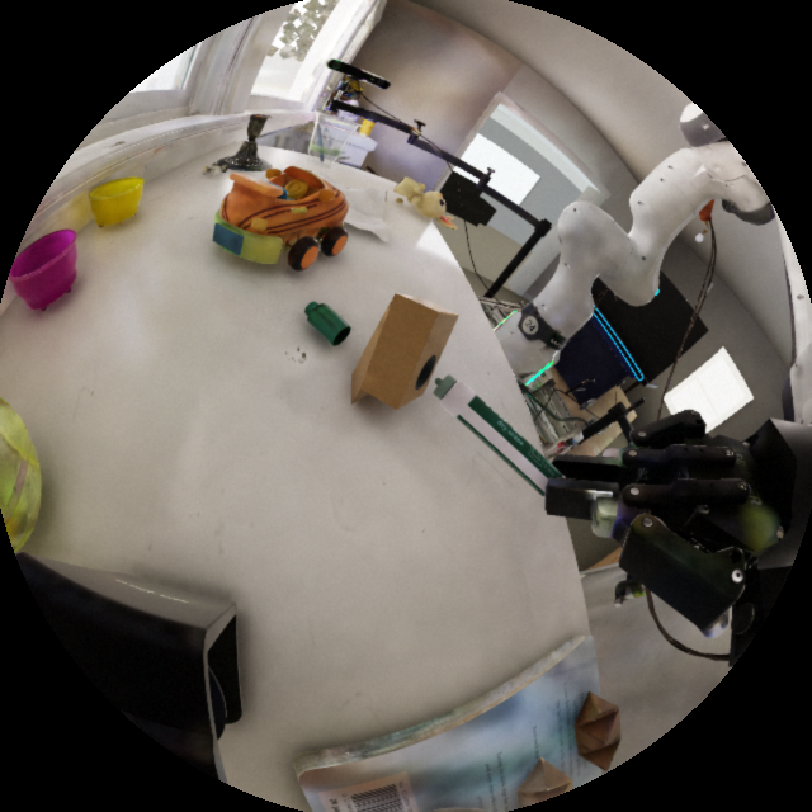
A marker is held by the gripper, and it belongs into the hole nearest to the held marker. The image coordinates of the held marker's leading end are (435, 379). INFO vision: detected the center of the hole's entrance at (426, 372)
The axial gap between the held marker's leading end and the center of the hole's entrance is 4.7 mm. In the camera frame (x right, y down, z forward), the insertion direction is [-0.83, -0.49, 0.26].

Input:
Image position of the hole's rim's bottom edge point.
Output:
(417, 387)
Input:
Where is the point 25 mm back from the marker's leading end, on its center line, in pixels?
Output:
(471, 410)
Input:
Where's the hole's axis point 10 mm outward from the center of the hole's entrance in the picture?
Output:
(443, 381)
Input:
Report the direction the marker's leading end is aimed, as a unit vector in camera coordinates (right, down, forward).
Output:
[-0.73, -0.66, 0.16]
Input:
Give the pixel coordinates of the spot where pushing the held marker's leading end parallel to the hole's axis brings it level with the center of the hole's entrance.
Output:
(427, 374)
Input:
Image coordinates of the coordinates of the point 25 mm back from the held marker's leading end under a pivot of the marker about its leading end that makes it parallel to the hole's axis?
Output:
(477, 402)
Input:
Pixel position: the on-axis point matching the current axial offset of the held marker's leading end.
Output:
(434, 377)
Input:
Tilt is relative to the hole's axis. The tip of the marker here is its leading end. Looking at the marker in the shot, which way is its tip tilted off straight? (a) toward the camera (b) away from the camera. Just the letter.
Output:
a
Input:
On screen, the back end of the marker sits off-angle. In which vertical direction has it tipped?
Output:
Down
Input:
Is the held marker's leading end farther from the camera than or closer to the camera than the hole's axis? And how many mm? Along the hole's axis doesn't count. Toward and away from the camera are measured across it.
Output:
Unclear from this view: probably between 3.0 mm closer and 8.0 mm farther. I'd look again from closer, or from another side.
